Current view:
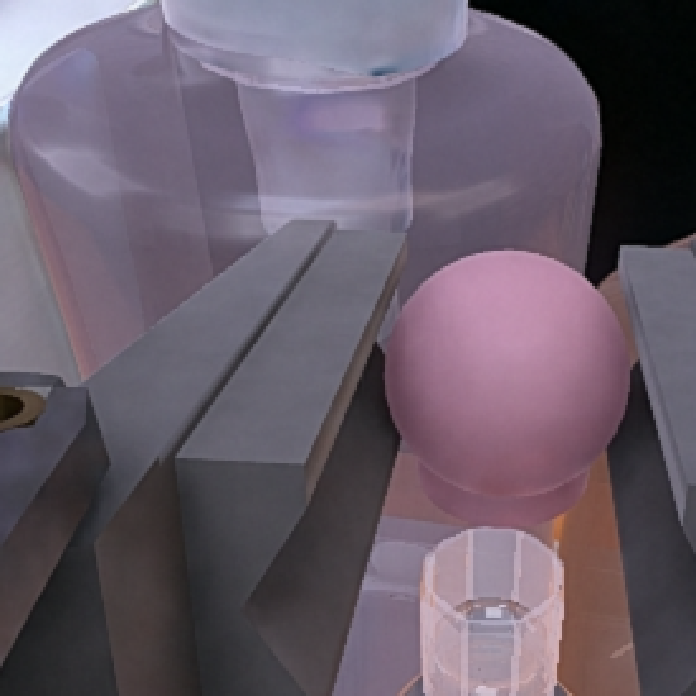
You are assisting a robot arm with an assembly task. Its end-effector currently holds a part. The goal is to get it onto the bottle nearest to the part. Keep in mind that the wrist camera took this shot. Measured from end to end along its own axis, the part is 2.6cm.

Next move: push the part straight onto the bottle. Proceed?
Yes. It's lined up and straight, so push it straight on.
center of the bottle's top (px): [494, 573]
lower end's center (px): [502, 470]
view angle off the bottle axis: 43°
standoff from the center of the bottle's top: 16.9 mm
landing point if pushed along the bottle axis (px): [497, 573]
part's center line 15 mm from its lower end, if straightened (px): [508, 360]
